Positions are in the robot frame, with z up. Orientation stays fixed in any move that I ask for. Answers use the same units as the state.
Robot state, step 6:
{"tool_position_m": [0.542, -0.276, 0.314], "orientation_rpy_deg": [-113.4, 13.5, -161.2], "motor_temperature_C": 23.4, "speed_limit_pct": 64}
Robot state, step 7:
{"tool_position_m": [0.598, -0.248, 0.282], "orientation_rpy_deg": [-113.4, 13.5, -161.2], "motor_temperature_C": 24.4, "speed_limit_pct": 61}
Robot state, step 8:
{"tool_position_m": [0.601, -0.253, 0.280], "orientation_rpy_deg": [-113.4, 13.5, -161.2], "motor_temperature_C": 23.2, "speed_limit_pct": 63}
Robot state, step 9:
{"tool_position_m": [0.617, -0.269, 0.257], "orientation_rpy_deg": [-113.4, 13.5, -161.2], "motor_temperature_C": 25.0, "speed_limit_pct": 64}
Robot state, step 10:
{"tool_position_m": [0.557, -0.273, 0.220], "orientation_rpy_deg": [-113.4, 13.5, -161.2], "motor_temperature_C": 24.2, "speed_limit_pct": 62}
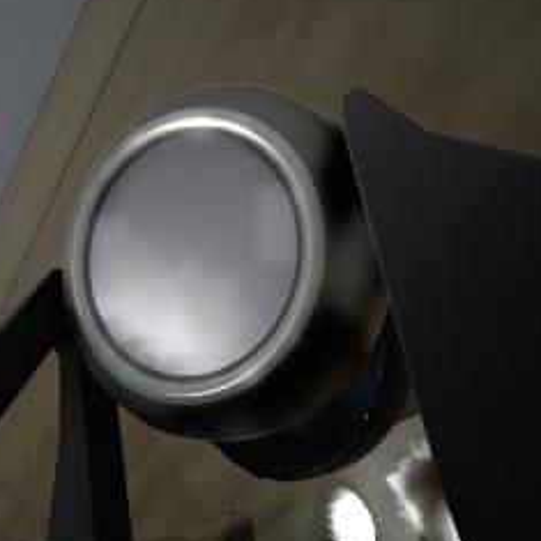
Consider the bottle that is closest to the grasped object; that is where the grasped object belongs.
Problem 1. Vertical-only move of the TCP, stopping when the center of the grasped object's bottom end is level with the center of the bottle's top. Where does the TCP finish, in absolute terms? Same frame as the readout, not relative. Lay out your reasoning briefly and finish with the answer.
Now at [0.557, -0.273, 0.220]
Move by [0.000, 0.000, -0.024]
x: 0.557 + 0.000 = 0.557
y: -0.273 + 0.000 = -0.273
z: 0.220 - 0.024 = 0.196
=> [0.557, -0.273, 0.196]
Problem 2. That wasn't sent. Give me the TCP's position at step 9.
[0.617, -0.269, 0.257]
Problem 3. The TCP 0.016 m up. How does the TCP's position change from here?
[0.000, 0.000, 0.016]
